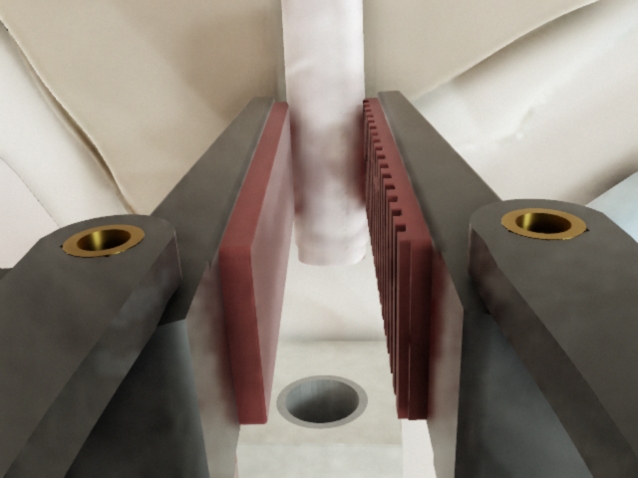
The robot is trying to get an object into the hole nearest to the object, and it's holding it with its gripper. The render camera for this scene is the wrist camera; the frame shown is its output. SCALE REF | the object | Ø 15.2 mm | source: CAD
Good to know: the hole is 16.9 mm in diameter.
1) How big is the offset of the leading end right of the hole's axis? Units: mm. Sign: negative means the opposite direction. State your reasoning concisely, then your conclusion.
Leading end at (332,257), hole at (322,400)
Gap along the axis ≈ 34.7 mm
Pushed straight in, it lands at (336,400)
Its miss has a component of 14.9 px right
Scale that way ≈ 4.41 px/mm
Offset = 14.9 / 4.41 = 3.4 mm
So: 3.4
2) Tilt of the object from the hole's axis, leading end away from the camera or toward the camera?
toward
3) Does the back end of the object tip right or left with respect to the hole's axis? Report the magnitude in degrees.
0 deg
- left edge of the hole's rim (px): (284,401)
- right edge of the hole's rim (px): (359,398)
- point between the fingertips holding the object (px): (327,155)
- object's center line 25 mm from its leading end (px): (327,136)
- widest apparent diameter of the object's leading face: 68 px
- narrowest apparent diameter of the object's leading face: 18 px
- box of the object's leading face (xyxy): [298, 249, 365, 267]
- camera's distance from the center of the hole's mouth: 14.5 cm
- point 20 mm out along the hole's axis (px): (318,321)
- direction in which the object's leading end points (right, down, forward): [0.04, 0.97, 0.23]
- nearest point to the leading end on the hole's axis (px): (315,258)
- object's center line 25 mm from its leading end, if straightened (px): (327,138)
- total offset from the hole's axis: 3.4 mm
